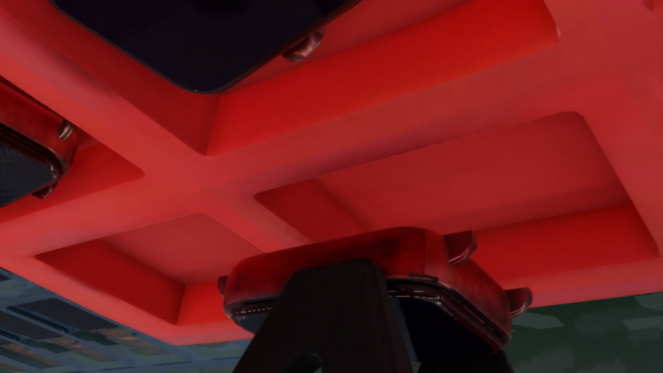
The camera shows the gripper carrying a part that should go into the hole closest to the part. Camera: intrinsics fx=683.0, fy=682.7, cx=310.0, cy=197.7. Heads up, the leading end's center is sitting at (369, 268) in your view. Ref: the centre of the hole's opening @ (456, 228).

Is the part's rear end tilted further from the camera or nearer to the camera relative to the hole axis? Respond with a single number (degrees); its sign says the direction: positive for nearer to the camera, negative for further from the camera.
-0.1
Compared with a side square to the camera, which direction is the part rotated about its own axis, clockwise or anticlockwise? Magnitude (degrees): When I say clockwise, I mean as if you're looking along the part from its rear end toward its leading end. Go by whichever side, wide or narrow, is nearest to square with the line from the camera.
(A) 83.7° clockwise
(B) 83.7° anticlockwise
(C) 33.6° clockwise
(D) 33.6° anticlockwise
D
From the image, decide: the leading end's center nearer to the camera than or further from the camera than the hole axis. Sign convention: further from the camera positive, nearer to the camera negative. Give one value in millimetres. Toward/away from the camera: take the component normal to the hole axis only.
-13
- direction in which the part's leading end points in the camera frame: [0.12, -0.86, 0.49]
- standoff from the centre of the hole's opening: 16 mm
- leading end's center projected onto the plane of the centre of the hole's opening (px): (376, 191)
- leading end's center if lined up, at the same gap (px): (454, 302)
